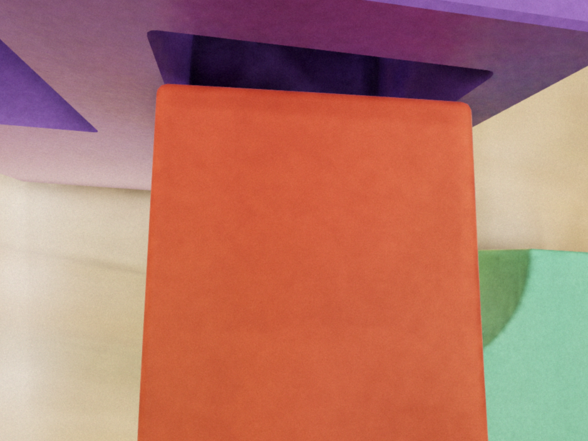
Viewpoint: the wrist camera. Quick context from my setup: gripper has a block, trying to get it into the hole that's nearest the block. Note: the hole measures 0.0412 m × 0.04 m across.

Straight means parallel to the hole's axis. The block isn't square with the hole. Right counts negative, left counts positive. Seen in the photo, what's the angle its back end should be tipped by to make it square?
2°

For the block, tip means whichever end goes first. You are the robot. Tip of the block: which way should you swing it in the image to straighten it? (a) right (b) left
a

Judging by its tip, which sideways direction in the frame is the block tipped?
Left
